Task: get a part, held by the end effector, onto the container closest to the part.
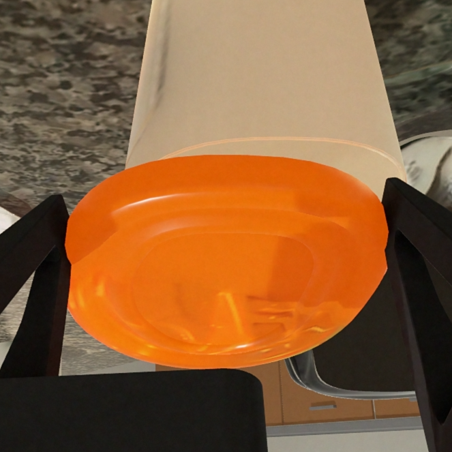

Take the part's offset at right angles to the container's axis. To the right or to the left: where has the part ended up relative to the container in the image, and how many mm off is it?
To the left, 12.8 mm
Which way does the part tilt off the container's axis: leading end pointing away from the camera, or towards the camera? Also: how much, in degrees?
Away, 10.5°
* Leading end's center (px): [217, 280]
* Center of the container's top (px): [252, 228]
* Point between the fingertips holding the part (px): [224, 203]
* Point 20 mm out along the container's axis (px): [255, 283]
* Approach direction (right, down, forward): [-0.03, -0.94, 0.33]
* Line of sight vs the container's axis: 68.5°
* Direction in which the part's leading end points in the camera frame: [-0.03, -0.87, 0.50]
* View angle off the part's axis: 63.1°
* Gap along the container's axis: 17.9 mm
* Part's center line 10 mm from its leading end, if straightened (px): [218, 309]
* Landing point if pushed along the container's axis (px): [215, 230]
